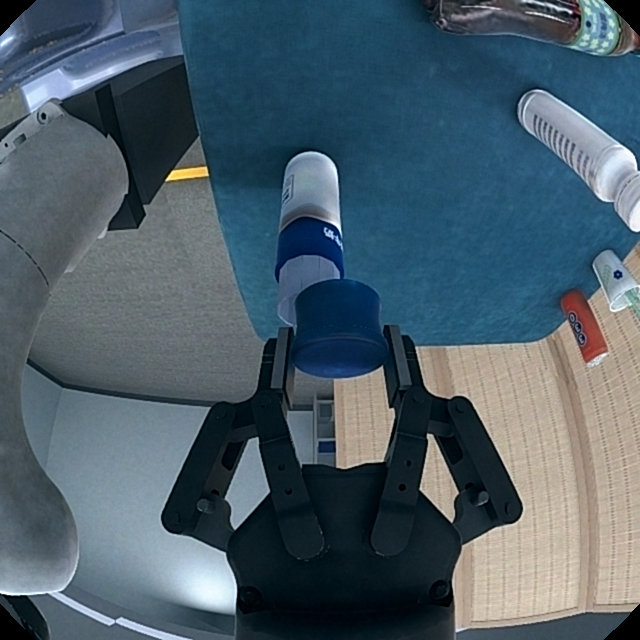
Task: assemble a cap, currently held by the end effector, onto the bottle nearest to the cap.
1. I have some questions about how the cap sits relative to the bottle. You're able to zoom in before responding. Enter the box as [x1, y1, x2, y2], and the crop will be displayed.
[230, 170, 440, 380]
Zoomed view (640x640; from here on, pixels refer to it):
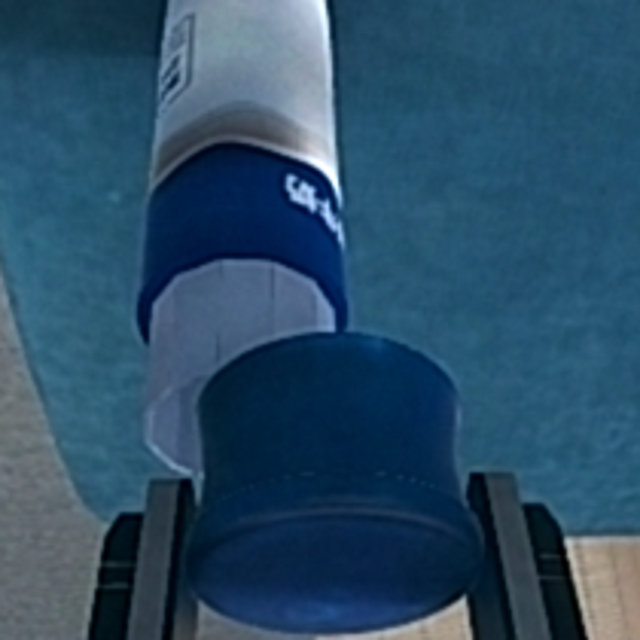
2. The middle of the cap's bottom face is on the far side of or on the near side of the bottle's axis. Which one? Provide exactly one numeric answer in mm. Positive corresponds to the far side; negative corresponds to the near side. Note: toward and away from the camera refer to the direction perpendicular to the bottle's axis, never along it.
-16.5
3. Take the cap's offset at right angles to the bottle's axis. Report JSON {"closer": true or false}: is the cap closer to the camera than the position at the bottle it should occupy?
{"closer": true}
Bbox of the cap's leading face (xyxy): [195, 330, 459, 486]
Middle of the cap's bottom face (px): [328, 417]
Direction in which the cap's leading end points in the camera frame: [0.00, -0.84, 0.55]
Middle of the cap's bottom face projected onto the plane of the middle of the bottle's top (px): [325, 378]
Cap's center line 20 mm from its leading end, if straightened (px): [333, 516]
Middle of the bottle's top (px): [241, 431]
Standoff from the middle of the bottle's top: 8.6 mm
